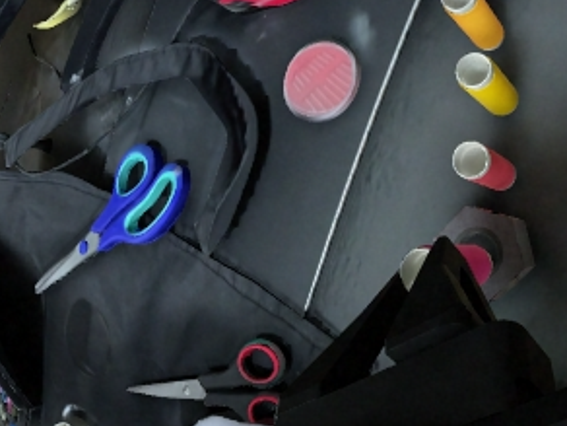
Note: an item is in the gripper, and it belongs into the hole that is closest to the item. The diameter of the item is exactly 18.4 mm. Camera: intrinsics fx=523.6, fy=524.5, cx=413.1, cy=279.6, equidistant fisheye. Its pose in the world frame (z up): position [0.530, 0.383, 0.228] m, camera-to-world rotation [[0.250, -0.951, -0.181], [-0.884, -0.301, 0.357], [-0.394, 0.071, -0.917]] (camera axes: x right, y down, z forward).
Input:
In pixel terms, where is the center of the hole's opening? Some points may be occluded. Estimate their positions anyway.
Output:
(477, 253)

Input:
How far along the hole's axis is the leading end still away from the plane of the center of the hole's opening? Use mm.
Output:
Hard to tell from this far: probably 6 to 32 mm. A closer look would help.

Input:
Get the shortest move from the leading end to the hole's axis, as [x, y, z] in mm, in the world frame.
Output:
[2.8, 6.9, 0.0]

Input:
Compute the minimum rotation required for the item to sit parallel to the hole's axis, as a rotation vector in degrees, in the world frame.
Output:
[2, 0, 0]

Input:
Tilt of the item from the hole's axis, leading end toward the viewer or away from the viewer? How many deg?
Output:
Unclear from this view: probably between 40 deg toward and 3 deg away. I'd look again from closer, or from another side.

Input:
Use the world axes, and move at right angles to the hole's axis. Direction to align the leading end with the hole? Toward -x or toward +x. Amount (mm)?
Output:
3 mm +x

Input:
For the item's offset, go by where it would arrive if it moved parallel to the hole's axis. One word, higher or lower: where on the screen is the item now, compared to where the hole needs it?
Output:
lower

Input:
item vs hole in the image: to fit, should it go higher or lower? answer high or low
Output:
high

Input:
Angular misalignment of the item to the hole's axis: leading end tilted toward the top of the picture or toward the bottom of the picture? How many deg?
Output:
Hard to tell from this view: probably between 16 deg up and 27 deg down. A closer look or another angle would help.

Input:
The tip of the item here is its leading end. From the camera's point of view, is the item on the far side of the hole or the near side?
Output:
The near side

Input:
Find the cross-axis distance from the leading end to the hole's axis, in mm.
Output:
7
